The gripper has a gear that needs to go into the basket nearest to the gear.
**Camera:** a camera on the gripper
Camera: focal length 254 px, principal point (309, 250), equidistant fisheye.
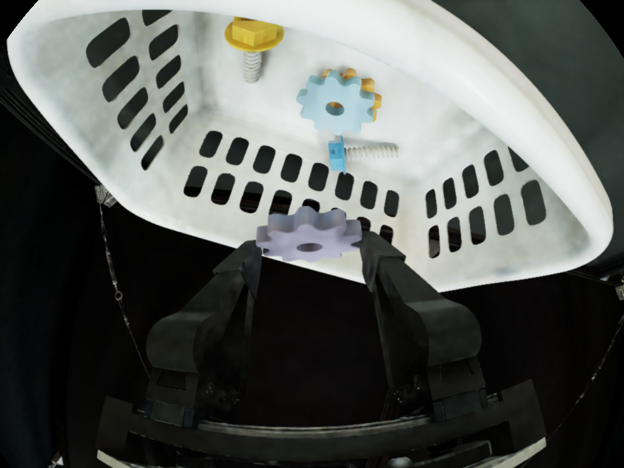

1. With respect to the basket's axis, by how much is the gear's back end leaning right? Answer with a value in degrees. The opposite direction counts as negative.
+15
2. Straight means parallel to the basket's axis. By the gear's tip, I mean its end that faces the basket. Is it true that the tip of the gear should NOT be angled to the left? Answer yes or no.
yes
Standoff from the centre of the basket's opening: 10 mm
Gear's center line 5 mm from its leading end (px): (309, 240)
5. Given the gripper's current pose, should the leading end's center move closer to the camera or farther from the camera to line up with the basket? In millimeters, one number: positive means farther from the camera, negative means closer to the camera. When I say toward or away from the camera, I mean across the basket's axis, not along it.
-11
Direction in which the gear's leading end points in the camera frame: [-0.04, -0.94, 0.33]
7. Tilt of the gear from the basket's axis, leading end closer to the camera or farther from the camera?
Farther
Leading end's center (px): (308, 231)
